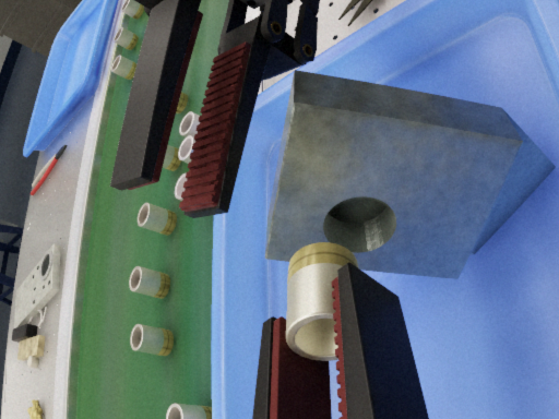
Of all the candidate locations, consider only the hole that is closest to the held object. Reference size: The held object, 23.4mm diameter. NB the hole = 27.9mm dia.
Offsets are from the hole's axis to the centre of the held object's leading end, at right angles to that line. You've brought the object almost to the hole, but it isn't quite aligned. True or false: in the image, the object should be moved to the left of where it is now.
False
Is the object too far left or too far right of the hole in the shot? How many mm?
Left, 14.3 mm
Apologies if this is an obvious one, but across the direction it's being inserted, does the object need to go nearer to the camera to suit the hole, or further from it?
further
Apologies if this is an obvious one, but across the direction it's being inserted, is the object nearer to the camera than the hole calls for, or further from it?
nearer
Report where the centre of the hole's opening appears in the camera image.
[360, 226]
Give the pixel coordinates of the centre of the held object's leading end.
[323, 268]
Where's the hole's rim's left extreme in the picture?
[323, 229]
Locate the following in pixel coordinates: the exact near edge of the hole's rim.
[358, 197]
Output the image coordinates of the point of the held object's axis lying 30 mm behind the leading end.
[325, 338]
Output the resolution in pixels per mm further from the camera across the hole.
2.0
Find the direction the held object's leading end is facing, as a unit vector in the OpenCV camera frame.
[-0.03, -0.56, 0.83]
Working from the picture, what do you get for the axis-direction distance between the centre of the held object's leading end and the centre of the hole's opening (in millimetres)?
27.6 mm
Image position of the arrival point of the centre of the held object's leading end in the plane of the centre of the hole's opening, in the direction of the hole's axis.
[320, 215]
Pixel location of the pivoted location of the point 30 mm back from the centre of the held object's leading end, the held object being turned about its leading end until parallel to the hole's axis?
[327, 339]
